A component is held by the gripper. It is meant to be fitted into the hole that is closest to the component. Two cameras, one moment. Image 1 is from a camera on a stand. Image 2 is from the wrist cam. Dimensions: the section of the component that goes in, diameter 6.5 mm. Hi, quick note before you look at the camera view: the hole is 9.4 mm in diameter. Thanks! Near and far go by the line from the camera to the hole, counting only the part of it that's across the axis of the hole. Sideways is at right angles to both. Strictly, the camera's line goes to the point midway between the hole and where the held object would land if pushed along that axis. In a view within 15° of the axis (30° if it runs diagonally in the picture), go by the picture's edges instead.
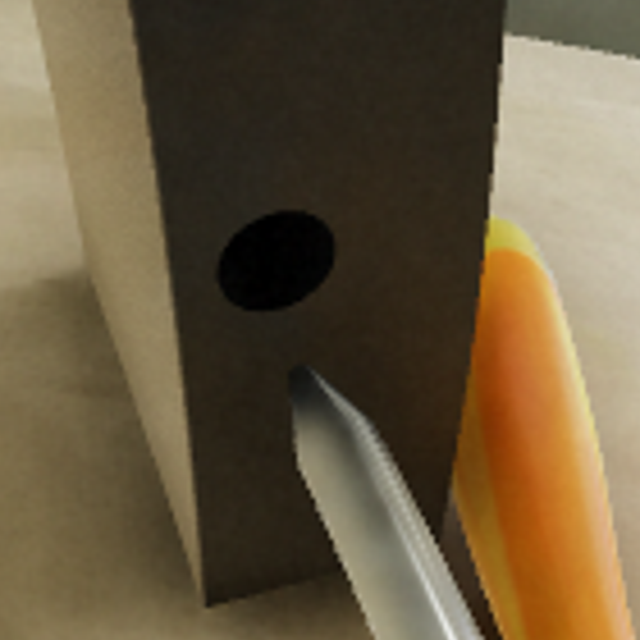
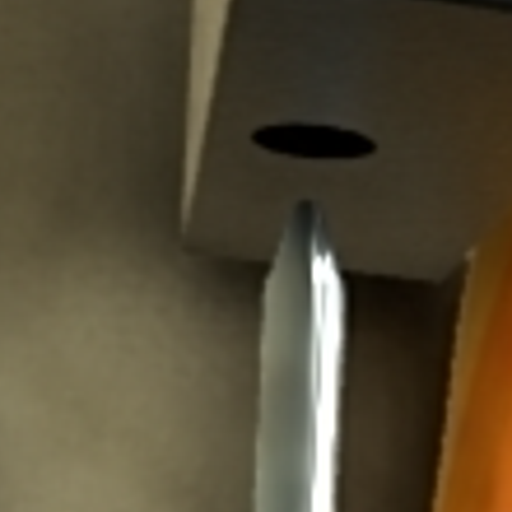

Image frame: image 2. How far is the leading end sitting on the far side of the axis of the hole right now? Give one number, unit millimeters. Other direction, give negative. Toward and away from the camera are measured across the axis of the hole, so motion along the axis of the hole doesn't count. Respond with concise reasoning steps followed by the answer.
Image 2: leading end at (308, 202), hole at (313, 142)
Image 1: leading end at (299, 373), hole at (277, 262)
Let g be the gap along the axis, d the offset away from image 2's camera, and s the offset to the right in image 2
s ≈ -0.2 mm
In image 2 it looks 5.3 mm out along the axis: 0.95 g + 0.31 d = 5.3
In image 1 it looks 8.4 mm out along the axis: 0.69 g + 0.7 d + 0.19 s = 8.4
Solving: g = 2.4 mm, d = 9.7 mm
=> 9.7

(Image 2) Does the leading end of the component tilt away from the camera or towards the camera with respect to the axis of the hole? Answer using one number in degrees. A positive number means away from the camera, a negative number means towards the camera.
-1
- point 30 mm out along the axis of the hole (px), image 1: (443, 588)
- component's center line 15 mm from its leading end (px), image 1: (373, 518)
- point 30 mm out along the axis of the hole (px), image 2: (292, 505)
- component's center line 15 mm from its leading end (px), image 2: (302, 371)
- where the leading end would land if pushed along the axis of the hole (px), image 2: (309, 175)
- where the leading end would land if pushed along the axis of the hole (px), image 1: (289, 351)
